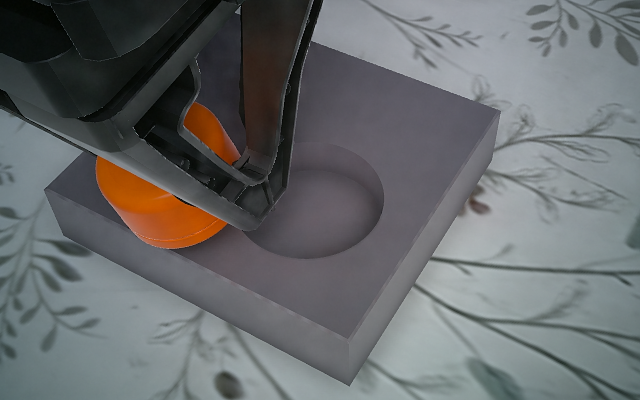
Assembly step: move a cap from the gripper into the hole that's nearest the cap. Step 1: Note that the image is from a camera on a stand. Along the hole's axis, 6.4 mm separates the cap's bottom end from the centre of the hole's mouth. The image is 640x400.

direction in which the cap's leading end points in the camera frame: [0.25, 0.52, 0.82]
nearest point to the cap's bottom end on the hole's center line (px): [307, 179]

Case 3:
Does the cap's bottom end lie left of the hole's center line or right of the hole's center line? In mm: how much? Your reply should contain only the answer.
28.2 mm left
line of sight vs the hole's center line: 40°

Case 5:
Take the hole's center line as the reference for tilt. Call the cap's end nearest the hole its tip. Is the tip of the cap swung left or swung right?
It's swung right.

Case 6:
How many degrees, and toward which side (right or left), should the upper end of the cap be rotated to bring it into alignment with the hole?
14° to the right

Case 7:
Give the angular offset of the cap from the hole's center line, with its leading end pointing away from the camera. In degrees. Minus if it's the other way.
5
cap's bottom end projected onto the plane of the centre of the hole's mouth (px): [190, 208]
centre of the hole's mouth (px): [308, 197]
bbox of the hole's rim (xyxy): [233, 142, 384, 258]
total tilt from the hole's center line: 14°
